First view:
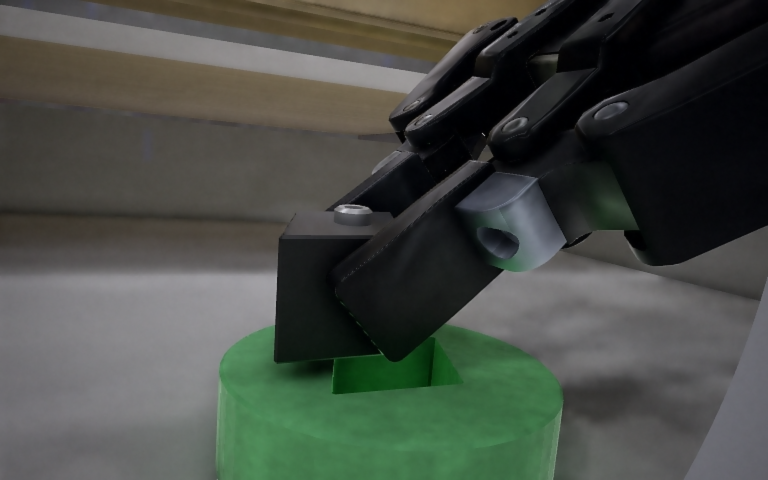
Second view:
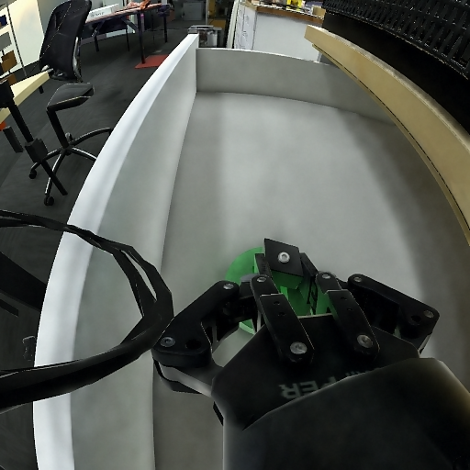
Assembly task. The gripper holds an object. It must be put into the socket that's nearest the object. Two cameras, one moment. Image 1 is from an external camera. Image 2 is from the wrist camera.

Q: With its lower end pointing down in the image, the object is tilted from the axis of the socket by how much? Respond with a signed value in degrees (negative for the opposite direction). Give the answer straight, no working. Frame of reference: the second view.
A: +1
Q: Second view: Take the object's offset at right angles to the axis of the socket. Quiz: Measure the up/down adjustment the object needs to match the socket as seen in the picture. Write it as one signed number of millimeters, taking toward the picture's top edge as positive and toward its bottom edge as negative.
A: -11 mm
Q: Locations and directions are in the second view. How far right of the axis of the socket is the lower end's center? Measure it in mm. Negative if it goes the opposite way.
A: +6
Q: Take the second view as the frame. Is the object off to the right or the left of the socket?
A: It's off to the right.
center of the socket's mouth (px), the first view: [391, 361]
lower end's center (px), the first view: [336, 333]
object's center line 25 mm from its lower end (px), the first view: [343, 221]
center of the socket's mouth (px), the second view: [270, 286]
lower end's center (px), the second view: [278, 271]
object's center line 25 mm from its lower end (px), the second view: [283, 256]
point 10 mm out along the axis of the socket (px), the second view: [273, 282]
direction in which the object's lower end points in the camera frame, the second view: [0.00, 0.54, 0.84]
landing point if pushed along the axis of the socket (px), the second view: [276, 273]
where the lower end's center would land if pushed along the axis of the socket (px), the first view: [334, 354]
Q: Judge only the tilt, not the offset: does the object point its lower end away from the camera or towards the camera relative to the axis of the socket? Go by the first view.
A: away
